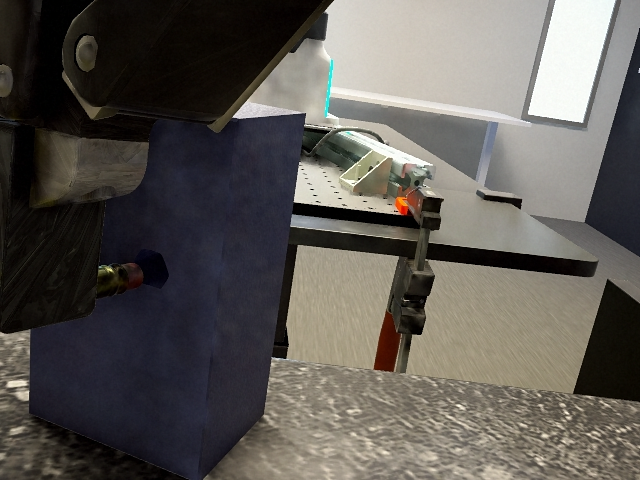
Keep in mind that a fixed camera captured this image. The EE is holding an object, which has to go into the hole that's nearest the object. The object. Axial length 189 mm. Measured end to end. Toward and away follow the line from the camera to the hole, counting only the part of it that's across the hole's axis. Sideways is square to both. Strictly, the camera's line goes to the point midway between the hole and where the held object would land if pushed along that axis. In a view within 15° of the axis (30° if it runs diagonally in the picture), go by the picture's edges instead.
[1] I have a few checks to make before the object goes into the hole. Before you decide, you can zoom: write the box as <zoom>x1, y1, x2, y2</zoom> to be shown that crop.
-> <zoom>100, 220, 200, 320</zoom>
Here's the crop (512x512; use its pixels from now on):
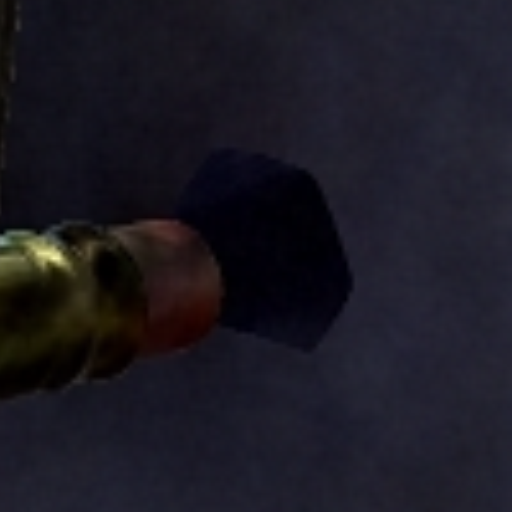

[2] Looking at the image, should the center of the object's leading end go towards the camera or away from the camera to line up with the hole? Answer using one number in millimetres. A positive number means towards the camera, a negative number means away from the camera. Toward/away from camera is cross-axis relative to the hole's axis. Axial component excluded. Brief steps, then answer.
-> Leading end at (182, 283), hole at (257, 257)
Gap along the axis ≈ 3.7 mm
Pushed straight in, it lands at (231, 262)
Its miss has a component of 26.1 px away from the camera
Scale that way ≈ 16.78 px/mm
Offset = 26.1 / 16.78 = 1.6 mm
So: 1.6

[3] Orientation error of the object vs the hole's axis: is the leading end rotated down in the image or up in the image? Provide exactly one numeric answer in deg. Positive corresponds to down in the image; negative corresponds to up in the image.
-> 9

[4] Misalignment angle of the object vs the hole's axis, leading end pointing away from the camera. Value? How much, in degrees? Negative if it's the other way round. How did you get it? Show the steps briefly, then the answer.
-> Leading end at (182, 283)
10 mm back along its center line: (10, 319)
If it were straight, that would be at (38, 345)
The difference has a component of 18.1 px away from the camera
At about 17.53 px/mm, that's 18.1 / 17.53 = 1.0 mm
Its tail end leans asin(1.0 / 10) = 6° that way, so its leading end points towards the camera
So: -6
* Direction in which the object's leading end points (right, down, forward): [0.50, -0.11, 0.86]
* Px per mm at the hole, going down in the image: 21.2
